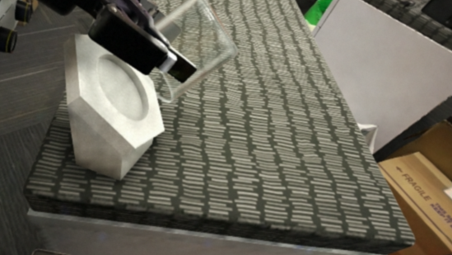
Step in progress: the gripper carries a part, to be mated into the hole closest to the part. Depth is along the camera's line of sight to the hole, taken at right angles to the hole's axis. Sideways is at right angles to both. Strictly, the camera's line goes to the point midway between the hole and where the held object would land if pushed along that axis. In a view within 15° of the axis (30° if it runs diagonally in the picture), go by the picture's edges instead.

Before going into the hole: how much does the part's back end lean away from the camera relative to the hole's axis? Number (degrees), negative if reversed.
+7.4

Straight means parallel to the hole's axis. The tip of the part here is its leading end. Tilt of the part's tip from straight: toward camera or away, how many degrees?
Toward, 7.4°

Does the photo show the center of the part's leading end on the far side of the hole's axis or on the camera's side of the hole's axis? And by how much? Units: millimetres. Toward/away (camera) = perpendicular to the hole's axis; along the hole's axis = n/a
Unclear from this view: somewhere between 9.0 mm to the far side and 19.0 mm to the far side. A closer look or another angle would help.

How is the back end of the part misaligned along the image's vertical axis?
Tilted up

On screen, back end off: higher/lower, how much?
Higher, 2.9°

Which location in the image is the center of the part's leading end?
[150, 72]

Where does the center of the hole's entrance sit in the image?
[124, 86]

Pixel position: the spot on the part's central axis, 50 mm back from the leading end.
[187, 46]

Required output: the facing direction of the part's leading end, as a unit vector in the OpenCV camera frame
[-0.79, 0.51, 0.33]

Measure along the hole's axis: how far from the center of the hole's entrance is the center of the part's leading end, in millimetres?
30.0 mm

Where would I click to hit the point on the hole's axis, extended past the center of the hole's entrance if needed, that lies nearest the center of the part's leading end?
[145, 73]

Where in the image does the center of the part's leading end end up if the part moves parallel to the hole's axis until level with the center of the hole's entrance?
[130, 85]
